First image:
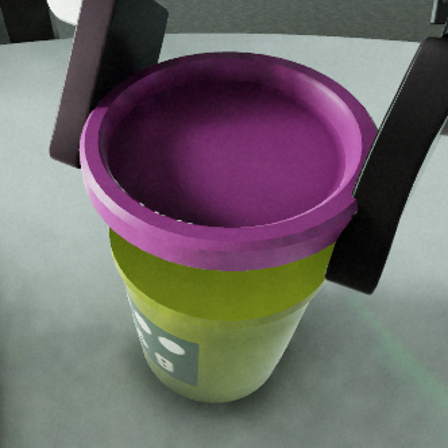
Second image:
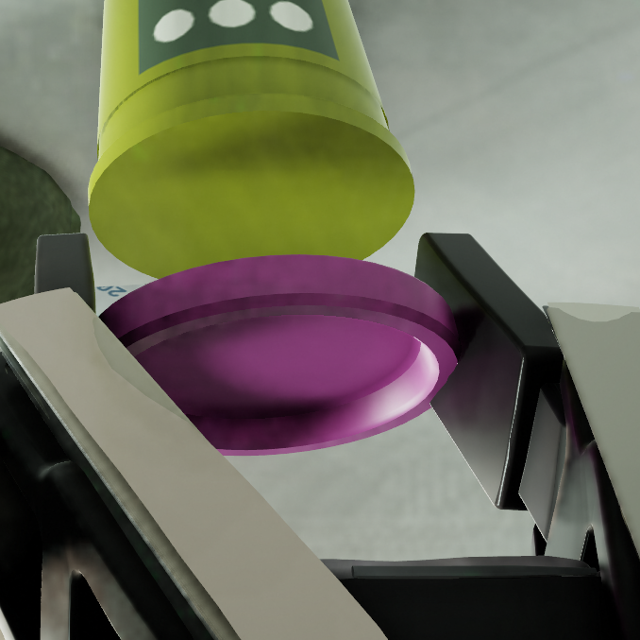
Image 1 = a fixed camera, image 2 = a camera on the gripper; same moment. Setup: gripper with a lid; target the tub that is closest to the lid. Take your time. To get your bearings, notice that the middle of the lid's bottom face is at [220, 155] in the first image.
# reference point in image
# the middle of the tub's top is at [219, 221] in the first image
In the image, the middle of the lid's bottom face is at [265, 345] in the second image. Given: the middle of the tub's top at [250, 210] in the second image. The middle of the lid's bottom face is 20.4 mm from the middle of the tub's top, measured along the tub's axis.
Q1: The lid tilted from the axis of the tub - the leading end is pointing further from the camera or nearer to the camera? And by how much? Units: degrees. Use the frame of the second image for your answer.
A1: Nearer, 1.3°
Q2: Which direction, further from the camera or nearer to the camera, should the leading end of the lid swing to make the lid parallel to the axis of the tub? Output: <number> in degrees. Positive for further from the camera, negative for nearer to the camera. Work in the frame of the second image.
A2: 1.3
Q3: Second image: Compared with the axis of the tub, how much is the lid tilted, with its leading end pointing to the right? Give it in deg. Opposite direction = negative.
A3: -1.3
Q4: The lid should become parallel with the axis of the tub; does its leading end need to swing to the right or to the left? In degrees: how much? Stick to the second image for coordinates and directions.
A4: Right, 1.3°
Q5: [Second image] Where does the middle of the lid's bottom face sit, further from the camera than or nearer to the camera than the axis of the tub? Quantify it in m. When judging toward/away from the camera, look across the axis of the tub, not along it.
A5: Further, 0.0022 m
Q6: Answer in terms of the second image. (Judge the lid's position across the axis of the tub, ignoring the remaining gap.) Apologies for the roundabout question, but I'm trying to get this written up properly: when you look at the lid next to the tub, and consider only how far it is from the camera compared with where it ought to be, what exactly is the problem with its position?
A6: It's too far from the camera
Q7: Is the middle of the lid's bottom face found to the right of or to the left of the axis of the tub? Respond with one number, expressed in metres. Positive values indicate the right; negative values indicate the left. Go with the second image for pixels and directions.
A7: 0.0005
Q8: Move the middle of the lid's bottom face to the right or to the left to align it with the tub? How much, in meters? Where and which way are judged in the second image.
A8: Left, 0.0005 m
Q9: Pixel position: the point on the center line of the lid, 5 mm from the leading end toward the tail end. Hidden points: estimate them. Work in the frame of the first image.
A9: [222, 134]
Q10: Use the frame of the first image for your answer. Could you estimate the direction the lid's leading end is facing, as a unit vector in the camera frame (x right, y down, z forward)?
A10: [0.12, 0.70, 0.71]
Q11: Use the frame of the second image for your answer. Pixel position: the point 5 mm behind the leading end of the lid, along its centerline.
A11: [269, 380]
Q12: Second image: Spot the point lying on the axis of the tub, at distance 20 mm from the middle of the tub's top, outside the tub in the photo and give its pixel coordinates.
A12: [261, 335]
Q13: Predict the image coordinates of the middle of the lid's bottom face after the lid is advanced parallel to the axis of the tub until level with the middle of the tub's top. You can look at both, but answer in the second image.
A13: [254, 218]
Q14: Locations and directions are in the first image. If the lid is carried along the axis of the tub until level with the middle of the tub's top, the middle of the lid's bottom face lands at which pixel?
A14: [218, 230]
